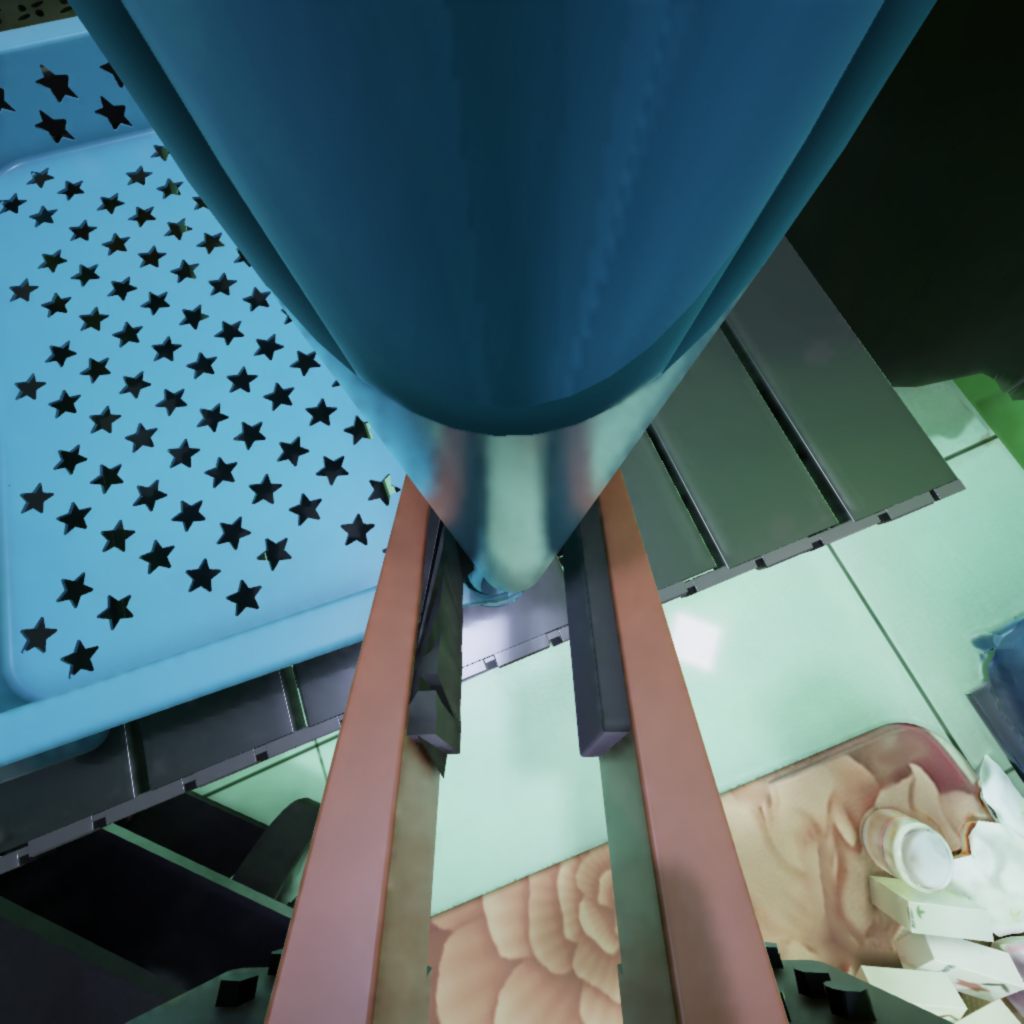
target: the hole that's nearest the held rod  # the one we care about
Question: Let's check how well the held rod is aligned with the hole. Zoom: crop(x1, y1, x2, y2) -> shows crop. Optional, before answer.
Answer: crop(430, 450, 620, 640)
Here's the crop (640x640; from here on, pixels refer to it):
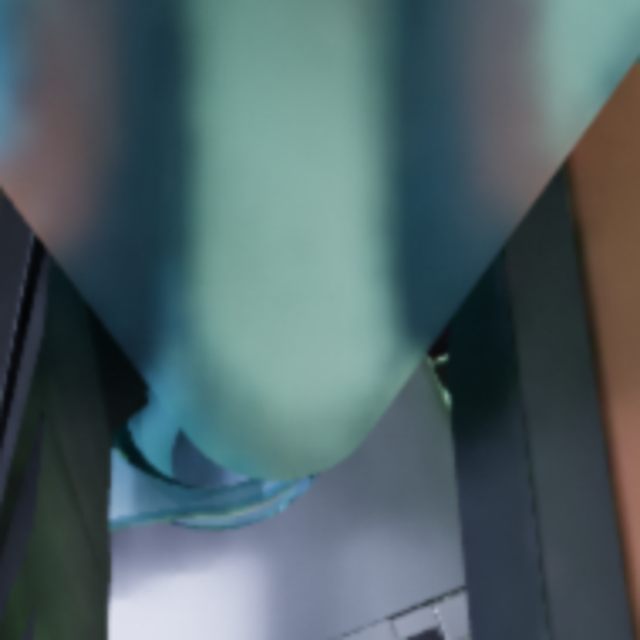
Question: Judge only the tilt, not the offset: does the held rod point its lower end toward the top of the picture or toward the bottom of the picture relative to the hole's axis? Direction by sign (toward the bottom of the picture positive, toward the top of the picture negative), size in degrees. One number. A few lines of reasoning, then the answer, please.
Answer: Lower end at (276, 369)
50 mm back along its center line: (275, 210)
If it were straight, that would be at (280, 191)
The difference has a component of 19.0 px toward the bottom of the picture
At about 20.42 px/mm, that's 19.0 / 20.42 = 0.9 mm
Its tail end leans asin(0.9 / 50) = 1° that way, so its lower end points toward the top of the picture
Answer: -1
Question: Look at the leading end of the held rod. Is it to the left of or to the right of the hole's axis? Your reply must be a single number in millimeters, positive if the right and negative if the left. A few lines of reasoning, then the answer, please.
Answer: Lower end at (276, 369), hole at (205, 365)
Gap along the axis ≈ 1.9 mm
Pushed straight in, it lands at (276, 373)
Its miss has a component of 71.8 px to the right
Scale that way ≈ 12.45 px/mm
Offset = 71.8 / 12.45 = 5.8 mm
Answer: 5.8
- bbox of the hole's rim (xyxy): [84, 248, 325, 487]
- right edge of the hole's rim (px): (326, 365)
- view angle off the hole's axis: 10°
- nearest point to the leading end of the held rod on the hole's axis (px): (204, 361)
